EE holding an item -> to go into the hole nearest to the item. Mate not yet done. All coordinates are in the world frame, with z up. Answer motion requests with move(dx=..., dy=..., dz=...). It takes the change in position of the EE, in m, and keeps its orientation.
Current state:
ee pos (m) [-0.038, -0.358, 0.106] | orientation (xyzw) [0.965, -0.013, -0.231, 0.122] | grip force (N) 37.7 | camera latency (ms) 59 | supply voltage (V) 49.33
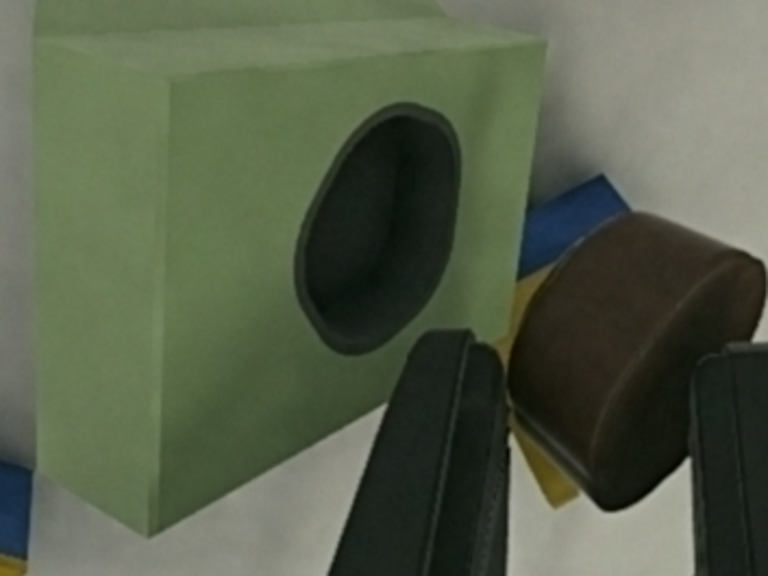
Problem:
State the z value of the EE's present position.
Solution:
0.106

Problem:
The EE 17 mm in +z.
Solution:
move(dx=0.000, dy=0.000, dz=0.017)
